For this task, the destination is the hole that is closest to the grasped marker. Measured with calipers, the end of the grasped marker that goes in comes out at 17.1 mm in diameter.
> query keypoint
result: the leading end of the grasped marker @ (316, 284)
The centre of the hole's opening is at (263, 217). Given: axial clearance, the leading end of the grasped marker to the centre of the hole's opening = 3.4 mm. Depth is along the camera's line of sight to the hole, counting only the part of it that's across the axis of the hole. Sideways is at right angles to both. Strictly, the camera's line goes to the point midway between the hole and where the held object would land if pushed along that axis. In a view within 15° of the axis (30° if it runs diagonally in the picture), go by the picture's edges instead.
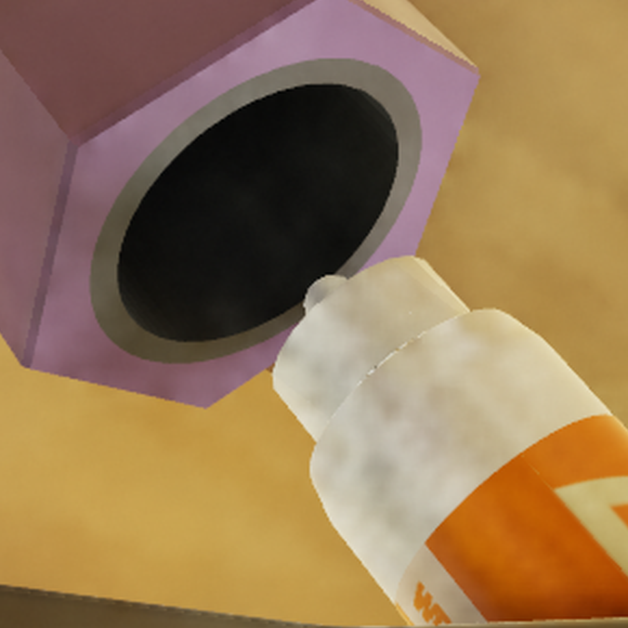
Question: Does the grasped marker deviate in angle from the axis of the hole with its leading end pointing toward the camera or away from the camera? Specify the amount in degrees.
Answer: toward, 7°

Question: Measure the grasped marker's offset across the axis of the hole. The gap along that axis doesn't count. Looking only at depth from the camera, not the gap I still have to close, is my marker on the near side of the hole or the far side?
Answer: It's on the far side.

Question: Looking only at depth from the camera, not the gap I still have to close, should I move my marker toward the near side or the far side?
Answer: Toward the near side.

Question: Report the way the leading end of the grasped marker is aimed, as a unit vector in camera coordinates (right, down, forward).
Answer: [-0.59, -0.65, 0.48]

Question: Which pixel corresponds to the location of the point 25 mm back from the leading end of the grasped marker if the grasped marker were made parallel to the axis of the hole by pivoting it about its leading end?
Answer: (555, 569)
